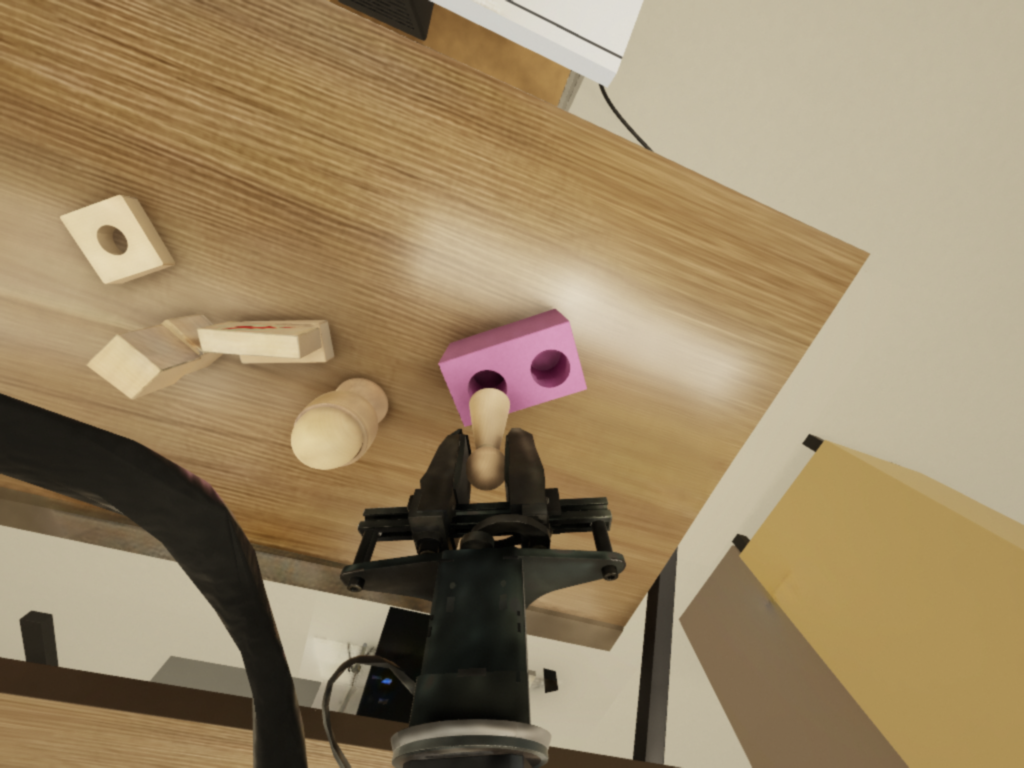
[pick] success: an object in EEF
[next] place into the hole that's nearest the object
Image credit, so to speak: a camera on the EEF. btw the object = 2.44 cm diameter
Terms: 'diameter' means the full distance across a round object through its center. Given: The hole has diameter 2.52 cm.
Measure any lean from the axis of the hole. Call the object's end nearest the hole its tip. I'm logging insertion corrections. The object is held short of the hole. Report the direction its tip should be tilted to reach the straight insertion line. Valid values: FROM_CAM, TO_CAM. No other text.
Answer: FROM_CAM

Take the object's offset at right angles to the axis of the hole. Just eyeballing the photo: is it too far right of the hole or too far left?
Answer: It's too far right.

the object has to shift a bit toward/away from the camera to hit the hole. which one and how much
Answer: toward, 3.7 mm

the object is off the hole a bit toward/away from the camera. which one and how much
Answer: away, 3.7 mm

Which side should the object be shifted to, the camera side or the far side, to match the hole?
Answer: The camera side, 3.7 mm.
